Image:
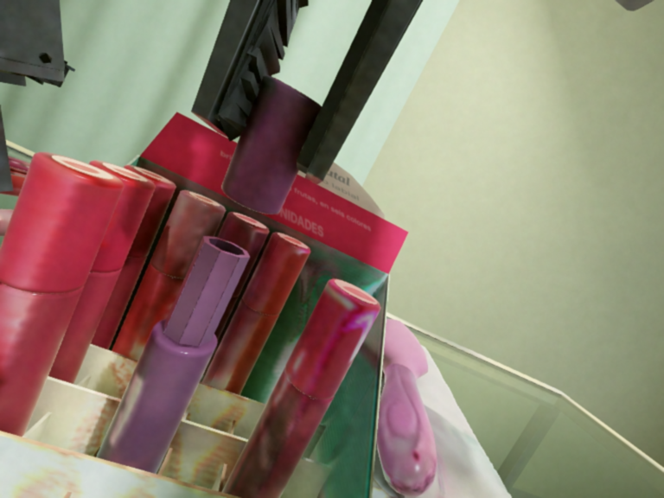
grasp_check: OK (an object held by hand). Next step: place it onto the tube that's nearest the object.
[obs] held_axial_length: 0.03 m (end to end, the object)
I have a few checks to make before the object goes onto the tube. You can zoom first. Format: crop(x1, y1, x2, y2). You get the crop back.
crop(140, 40, 390, 290)
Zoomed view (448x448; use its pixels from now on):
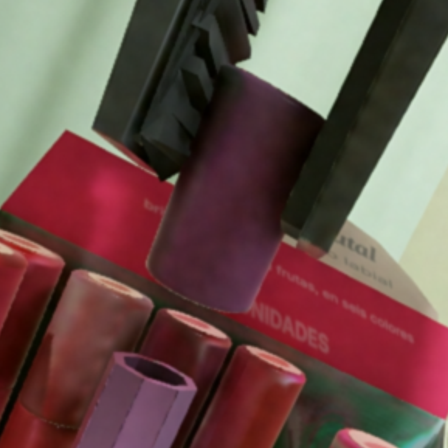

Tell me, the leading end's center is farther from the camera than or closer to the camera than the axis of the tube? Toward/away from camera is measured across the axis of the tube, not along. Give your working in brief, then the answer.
Leading end at (199, 286), tube at (156, 370)
Gap along the axis ≈ 13.5 mm
Pushed straight on, it lands at (164, 363)
Its miss has a component of 10.1 px farther from the camera
Scale that way ≈ 1.58 px/mm
Offset = 10.1 / 1.58 = 6.4 mm
Answer: Farther

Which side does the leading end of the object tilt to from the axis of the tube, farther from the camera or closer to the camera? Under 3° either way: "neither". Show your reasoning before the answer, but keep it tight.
If it were straight, the object would be seen about 85° from end-on
It's seen about 73° from end-on
Its rear end leans 85 - 73 = 12° closer to the camera, so its leading end points farther from the camera
Answer: Farther
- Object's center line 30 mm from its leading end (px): (280, 95)
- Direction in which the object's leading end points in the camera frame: [-0.46, 0.83, 0.32]
